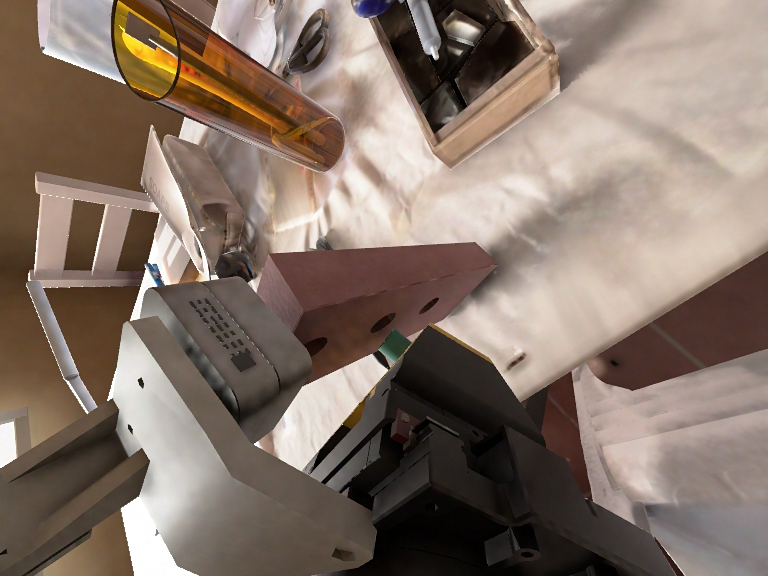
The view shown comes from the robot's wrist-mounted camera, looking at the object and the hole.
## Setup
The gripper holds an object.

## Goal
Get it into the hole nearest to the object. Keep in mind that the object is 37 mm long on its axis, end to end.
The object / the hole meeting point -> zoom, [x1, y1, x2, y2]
[330, 280, 430, 380]
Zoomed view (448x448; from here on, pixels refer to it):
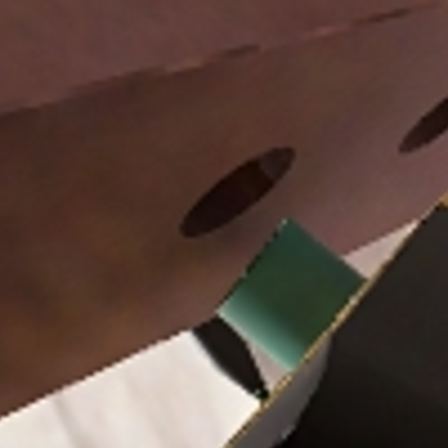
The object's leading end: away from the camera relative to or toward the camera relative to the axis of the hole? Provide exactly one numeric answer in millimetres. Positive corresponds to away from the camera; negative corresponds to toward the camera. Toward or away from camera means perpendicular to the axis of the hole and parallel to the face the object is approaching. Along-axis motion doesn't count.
9.0
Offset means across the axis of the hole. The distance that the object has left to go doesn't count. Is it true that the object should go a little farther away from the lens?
No
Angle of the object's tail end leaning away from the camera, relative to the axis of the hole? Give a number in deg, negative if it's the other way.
13.9
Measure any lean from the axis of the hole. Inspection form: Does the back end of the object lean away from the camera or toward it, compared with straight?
The back end leans 13.9° away from the camera.
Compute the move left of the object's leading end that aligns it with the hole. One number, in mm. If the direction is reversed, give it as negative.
-3.8
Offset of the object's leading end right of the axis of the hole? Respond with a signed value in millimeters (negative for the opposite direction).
-3.8
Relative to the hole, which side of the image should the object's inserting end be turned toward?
Right
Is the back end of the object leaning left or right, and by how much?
Right, 14.4°
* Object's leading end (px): (251, 262)
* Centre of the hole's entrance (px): (238, 192)
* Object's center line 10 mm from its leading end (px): (313, 312)
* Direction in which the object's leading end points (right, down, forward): [-0.78, -0.61, 0.11]
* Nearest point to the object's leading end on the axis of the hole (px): (265, 228)
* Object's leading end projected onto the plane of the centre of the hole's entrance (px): (225, 227)
